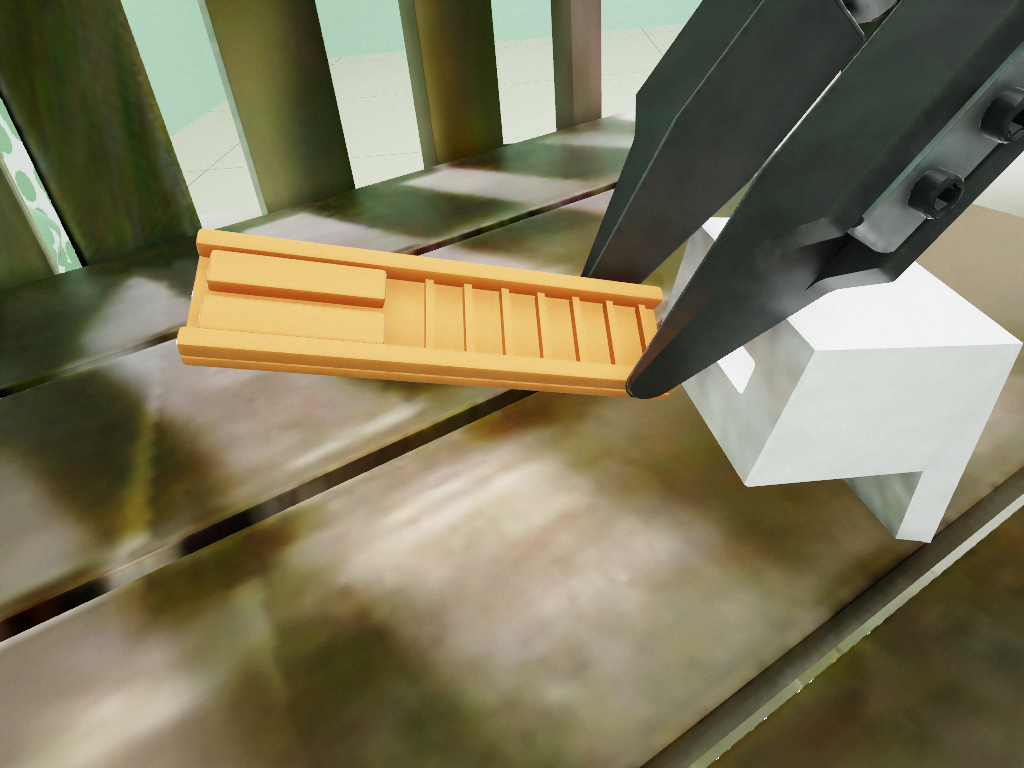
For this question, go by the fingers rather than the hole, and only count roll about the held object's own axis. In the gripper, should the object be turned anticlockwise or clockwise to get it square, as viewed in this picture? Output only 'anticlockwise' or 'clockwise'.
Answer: anticlockwise

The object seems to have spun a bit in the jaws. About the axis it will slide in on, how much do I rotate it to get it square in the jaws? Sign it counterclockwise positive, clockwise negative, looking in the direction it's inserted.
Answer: 25°

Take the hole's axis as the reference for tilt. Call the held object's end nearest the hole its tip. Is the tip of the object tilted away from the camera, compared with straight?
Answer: Yes

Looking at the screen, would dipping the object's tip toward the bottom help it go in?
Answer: No

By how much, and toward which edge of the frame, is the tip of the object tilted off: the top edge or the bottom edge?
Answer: 7° toward the bottom edge

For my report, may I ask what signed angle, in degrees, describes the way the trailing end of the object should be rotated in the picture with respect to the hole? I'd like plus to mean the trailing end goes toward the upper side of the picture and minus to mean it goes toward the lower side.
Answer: -7°

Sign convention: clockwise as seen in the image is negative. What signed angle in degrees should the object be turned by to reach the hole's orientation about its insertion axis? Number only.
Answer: 23
